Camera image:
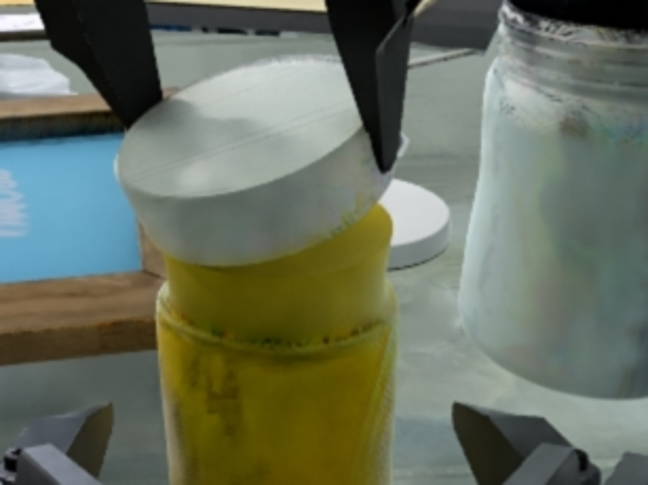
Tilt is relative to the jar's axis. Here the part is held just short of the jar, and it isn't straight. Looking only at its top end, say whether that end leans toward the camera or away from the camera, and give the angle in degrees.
Toward the camera, 9°
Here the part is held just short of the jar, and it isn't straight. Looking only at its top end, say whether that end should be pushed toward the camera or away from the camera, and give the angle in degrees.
Away from the camera, 9°
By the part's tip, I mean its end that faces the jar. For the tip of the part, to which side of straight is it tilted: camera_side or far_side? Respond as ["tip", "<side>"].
["tip", "far_side"]
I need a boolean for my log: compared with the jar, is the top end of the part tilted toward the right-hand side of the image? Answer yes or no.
no
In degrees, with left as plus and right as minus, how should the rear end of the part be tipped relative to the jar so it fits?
-15°
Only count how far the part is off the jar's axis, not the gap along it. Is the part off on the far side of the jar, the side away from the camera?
No
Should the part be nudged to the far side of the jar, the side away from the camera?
Yes
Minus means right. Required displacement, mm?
-2 mm
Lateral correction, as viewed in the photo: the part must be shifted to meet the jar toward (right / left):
Right
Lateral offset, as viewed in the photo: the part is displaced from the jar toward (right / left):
Left
